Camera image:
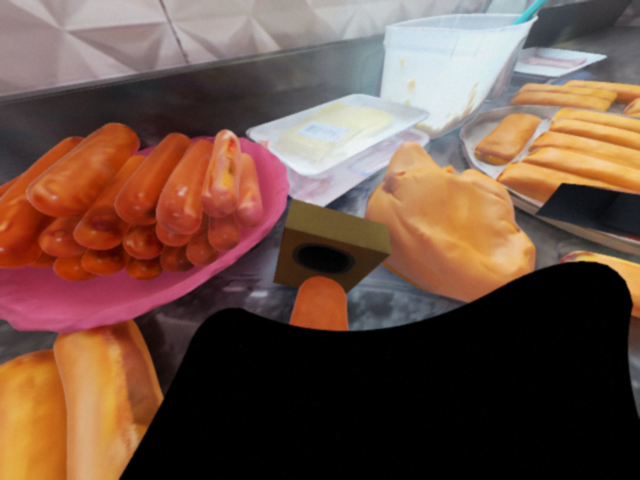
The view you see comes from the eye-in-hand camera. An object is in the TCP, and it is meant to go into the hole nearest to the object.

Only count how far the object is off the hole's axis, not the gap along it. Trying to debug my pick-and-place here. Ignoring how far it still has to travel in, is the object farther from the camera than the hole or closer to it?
Farther

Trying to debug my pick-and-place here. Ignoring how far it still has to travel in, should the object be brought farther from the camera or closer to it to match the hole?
Closer
